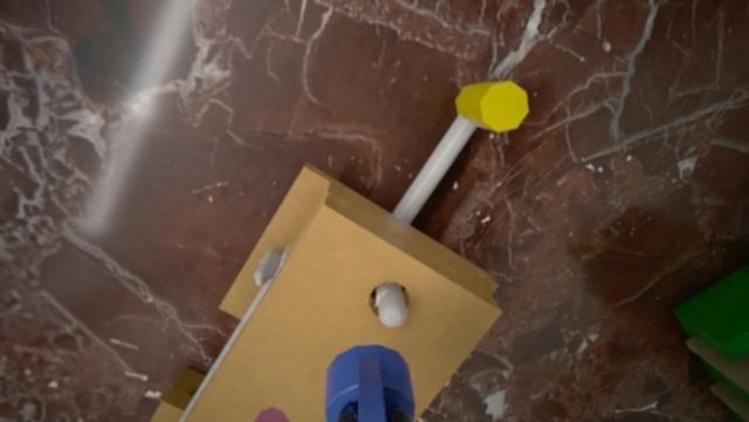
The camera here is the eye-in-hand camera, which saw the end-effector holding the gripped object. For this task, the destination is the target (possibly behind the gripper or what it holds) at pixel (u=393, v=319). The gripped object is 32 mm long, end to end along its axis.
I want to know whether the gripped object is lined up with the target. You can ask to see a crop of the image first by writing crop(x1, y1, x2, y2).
crop(270, 242, 450, 422)
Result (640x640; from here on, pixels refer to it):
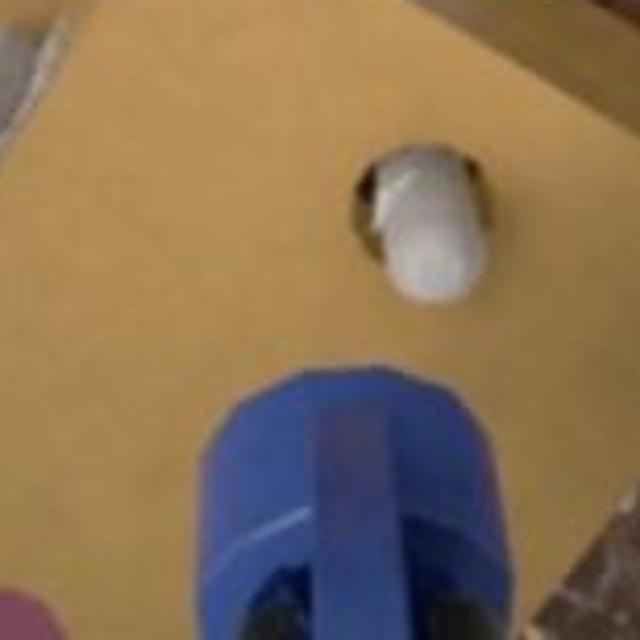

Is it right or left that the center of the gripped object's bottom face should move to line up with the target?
right

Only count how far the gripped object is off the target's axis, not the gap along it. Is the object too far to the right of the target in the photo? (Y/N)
N

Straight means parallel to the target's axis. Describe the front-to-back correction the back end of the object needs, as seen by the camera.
Leaning toward the camera

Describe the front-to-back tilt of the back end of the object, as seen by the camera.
Leaning away from the camera

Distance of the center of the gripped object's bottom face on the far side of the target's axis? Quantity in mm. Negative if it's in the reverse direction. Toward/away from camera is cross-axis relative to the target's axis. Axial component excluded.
-1.5

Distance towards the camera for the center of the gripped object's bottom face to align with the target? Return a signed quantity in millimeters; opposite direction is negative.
-1.5

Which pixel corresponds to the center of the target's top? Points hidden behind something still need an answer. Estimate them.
[439, 275]

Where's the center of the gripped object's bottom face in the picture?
[347, 467]

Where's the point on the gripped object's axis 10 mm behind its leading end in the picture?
[354, 587]

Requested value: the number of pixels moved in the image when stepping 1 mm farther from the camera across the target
9.7

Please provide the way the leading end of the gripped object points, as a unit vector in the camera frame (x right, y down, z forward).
[-0.06, -0.47, 0.88]

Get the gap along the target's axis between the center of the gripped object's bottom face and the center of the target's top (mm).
27.5

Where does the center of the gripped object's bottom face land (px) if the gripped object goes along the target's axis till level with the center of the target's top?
[336, 273]

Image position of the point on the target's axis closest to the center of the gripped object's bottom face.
[473, 470]
